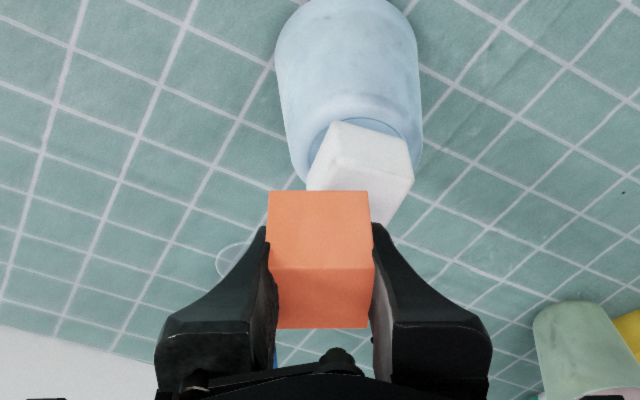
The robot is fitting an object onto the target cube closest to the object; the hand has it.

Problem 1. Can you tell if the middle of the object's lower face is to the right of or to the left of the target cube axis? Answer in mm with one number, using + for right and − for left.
-16.5
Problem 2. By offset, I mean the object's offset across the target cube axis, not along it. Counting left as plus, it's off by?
16.5 mm
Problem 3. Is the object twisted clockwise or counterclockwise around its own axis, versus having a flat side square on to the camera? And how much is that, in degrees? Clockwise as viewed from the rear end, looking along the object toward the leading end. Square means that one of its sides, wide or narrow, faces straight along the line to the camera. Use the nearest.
1° clockwise
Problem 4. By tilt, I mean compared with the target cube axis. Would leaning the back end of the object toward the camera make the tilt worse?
No
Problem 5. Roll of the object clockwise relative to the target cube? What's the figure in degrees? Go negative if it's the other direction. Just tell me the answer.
-19
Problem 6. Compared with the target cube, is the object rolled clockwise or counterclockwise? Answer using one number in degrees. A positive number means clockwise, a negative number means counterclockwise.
-19
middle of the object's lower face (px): [317, 223]
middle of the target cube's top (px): [359, 202]
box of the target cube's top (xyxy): [306, 160, 416, 238]
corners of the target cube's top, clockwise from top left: [336, 160], [416, 181], [380, 238], [306, 221]
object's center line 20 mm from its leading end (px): [318, 265]
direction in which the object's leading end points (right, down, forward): [-0.01, -0.71, 0.71]
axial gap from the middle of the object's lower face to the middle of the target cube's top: 10.8 mm
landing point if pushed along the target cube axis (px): [317, 203]
